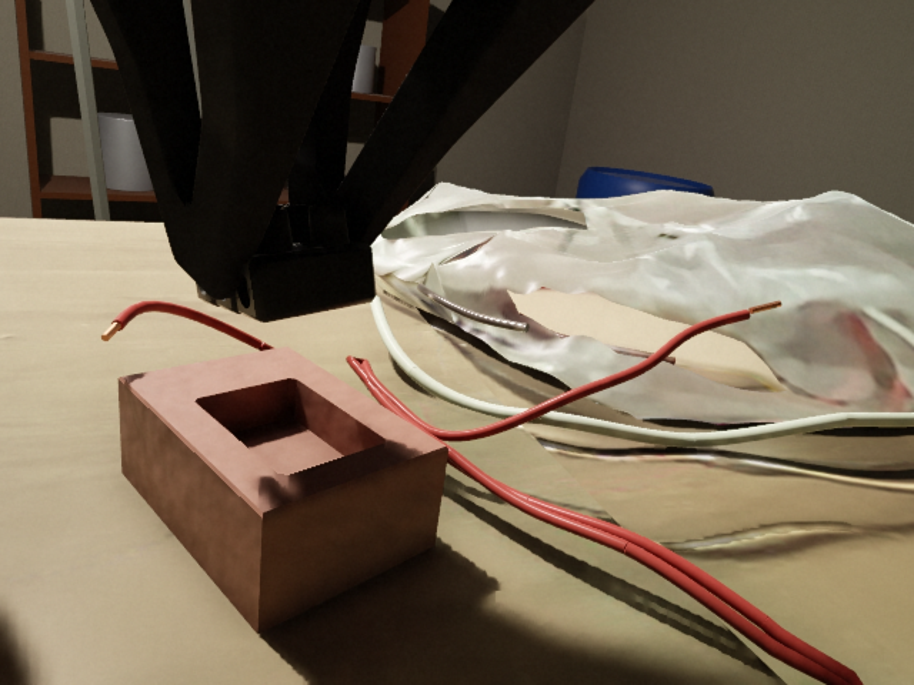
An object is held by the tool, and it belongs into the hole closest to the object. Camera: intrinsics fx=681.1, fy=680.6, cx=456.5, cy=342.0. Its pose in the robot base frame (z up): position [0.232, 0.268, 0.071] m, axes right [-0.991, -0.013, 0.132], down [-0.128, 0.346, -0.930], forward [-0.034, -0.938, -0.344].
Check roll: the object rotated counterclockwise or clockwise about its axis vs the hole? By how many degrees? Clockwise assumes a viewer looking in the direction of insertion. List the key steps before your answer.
Across its lower end, its midline runs from (225, 312) to (337, 292)
Matched to the hole, that would run from (228, 313) to (333, 292)
So it's rolled about 8° clockwise
So: clockwise, 8 degrees
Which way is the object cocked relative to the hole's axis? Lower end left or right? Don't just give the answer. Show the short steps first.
Lower end at (284, 302)
10 mm back along its center line: (276, 245)
If it were straight, that would be at (286, 247)
The difference has a component of 10.3 px left
At about 6.0 px/mm, that's 10.3 / 6.0 = 1.7 mm
Its back end leans asin(1.7 / 10) = 10° that way, so its lower end points right
So: right
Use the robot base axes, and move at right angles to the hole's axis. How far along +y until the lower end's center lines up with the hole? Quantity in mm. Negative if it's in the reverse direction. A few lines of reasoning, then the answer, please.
Move right ≈ 1.8 mm, along [-0.98, -0.22, 0.00]
Move farther from the camera ≈ 2.6 mm, along [0.22, -0.98, 0.00]
y: 1.8 × -0.22 + 2.6 × -0.98 = -2.9 mm
So: -2.9
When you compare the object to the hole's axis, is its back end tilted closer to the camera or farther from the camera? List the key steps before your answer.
Lower end at (284, 302)
10 mm back along its center line: (276, 245)
If it were straight, that would be at (286, 247)
The difference has a component of 2.0 px farther from the camera
At about 1.38 px/mm, that's 2.0 / 1.38 = 1.4 mm
Its back end leans asin(1.4 / 10) = 8° that way, so its lower end points closer to the camera
So: farther
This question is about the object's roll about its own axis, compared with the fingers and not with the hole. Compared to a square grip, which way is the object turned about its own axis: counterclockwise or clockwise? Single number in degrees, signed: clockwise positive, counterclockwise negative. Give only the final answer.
10
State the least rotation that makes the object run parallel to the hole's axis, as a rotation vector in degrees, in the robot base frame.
[-6, -12, 0]
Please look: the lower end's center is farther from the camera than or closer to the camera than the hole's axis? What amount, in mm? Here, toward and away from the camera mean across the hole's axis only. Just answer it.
closer, 2.6 mm
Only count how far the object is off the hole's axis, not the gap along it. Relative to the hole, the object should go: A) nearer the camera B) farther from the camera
B
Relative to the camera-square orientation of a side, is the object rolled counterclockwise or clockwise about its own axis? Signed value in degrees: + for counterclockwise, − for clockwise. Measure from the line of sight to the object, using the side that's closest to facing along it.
22
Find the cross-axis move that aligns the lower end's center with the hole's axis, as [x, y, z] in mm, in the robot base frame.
[-1.2, -2.9, 0.0]
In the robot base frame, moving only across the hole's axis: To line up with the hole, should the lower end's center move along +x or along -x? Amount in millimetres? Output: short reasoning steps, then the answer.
Move right ≈ 1.8 mm, along [-0.98, -0.22, 0.00]
Move farther from the camera ≈ 2.6 mm, along [0.22, -0.98, 0.00]
x: 1.8 × -0.98 + 2.6 × 0.22 = -1.2 mm
So: -x, 1.2 mm
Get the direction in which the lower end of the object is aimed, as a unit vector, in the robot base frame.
[-0.20, 0.10, -0.97]
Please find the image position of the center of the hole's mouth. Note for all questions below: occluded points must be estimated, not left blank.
(288, 420)
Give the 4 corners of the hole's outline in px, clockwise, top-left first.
(191, 399), (293, 377), (389, 441), (281, 477)
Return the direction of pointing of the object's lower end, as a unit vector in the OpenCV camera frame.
[0.07, 0.97, 0.24]
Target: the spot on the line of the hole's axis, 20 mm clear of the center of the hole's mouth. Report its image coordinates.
(293, 322)
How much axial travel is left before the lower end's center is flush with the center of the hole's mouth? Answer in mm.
24.7 mm
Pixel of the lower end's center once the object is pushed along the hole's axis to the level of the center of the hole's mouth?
(278, 426)
